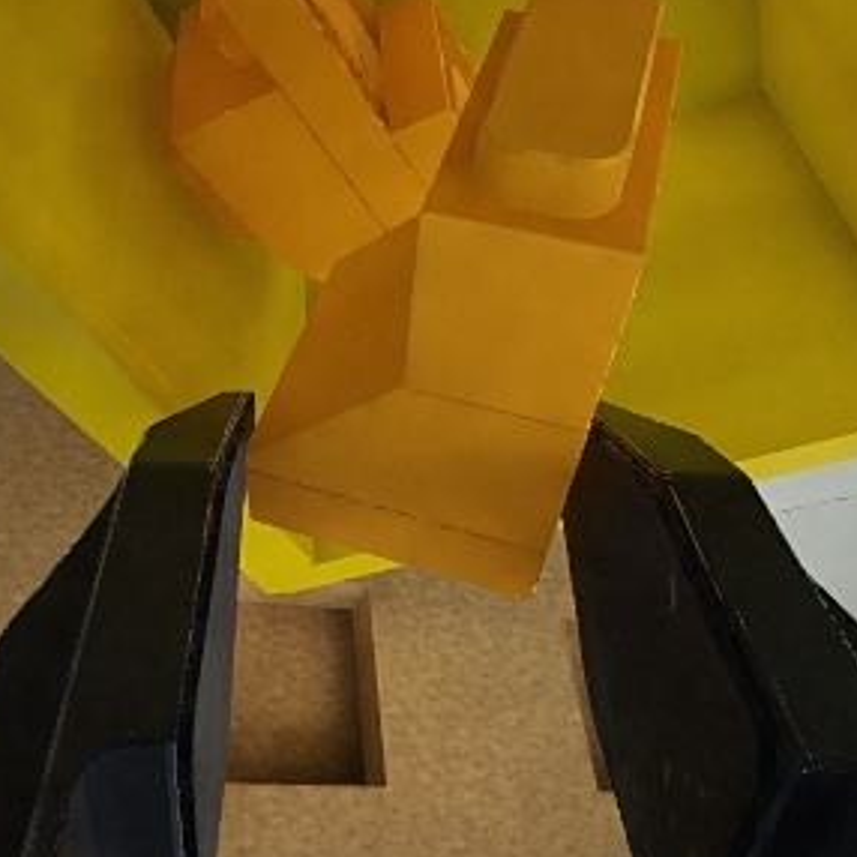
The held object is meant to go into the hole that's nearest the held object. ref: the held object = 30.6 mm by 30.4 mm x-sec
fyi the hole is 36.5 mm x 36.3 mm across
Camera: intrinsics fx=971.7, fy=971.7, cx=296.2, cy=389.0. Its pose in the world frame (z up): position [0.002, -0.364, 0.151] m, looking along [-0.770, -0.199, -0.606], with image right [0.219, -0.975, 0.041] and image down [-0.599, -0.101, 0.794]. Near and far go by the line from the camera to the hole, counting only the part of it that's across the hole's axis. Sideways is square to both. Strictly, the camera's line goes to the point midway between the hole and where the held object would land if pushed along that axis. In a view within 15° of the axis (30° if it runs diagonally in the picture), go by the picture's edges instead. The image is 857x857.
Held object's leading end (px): (422, 449)
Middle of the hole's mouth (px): (273, 672)
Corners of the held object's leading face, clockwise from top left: (335, 327), (578, 385), (531, 602), (248, 519)
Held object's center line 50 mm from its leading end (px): (475, 43)
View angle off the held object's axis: 38 deg
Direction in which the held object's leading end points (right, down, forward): [0.02, 0.65, 0.76]
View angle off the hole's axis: 24 deg
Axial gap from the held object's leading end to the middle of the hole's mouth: 70 mm
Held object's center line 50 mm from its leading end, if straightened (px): (638, 75)
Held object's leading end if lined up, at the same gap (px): (396, 441)
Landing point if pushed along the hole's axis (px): (290, 677)

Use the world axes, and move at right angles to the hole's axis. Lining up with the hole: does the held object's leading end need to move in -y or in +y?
+y

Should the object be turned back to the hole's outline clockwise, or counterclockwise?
counterclockwise

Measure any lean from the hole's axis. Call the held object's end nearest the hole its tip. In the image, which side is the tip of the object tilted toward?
Right

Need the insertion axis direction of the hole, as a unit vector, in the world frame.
[-1.00, 0.00, 0.00]

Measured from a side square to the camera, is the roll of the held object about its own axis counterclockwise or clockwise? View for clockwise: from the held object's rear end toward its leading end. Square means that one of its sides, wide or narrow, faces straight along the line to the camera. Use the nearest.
Clockwise

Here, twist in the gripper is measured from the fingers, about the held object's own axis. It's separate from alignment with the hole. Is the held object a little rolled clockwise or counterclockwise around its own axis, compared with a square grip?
Clockwise

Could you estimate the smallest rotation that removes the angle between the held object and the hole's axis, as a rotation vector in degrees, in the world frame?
[0, -3, -14]

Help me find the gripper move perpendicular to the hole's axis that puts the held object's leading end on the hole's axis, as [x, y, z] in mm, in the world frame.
[0.0, 2.9, -0.7]
